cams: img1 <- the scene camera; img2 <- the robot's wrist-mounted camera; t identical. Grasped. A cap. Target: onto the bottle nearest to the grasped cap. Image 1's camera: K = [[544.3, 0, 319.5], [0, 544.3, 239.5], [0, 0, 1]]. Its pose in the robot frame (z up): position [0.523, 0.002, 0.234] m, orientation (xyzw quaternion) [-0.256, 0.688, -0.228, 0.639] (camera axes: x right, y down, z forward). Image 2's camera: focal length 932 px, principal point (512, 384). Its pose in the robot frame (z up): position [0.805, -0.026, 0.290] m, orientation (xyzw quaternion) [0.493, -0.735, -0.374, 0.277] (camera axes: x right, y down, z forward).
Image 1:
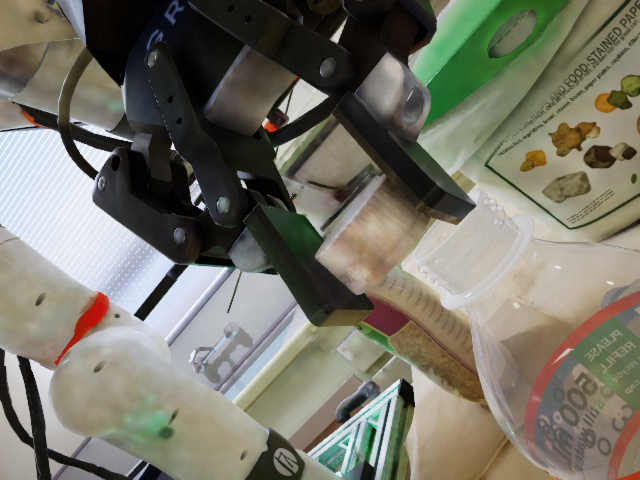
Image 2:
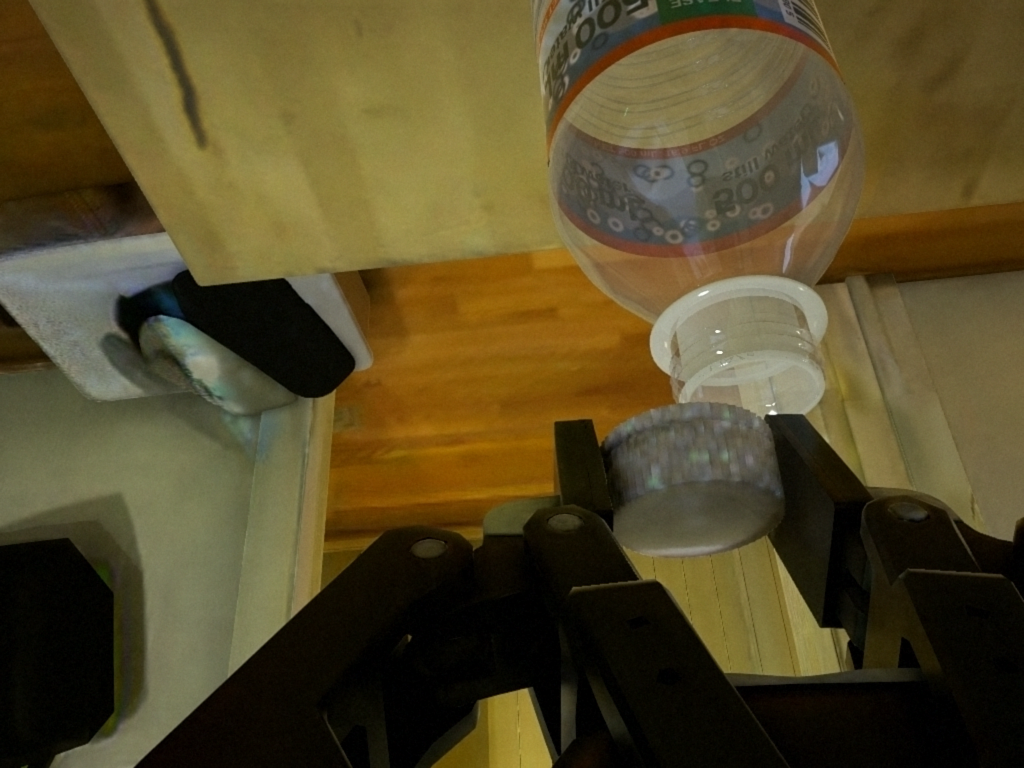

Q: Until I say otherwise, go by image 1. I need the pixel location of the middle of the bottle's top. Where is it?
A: (444, 226)
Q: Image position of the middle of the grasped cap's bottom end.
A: (394, 250)
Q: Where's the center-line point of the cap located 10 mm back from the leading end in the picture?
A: (364, 224)
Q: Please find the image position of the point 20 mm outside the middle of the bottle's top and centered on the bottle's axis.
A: (386, 175)
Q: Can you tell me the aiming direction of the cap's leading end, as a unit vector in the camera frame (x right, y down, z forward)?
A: [0.76, 0.64, 0.07]
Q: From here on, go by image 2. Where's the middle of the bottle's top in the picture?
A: (752, 398)
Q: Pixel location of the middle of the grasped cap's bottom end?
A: (683, 447)
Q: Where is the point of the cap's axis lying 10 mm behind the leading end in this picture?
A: (692, 498)
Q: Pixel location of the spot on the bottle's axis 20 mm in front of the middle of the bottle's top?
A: (774, 501)
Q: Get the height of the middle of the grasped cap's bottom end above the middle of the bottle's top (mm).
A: 6.2
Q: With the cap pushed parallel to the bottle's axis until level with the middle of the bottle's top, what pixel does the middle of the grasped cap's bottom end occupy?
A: (678, 418)
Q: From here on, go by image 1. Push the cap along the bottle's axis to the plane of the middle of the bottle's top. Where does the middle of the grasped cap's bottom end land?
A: (412, 265)
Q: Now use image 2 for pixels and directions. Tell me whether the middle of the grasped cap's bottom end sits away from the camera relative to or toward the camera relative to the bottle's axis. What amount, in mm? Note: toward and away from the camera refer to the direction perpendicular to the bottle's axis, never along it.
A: 2.0 mm away
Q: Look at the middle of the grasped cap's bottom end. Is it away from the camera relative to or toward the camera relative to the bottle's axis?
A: away
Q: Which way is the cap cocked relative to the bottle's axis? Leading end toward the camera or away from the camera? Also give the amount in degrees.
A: 0 deg
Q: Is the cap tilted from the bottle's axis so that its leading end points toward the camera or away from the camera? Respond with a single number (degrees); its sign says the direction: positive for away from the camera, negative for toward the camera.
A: 0
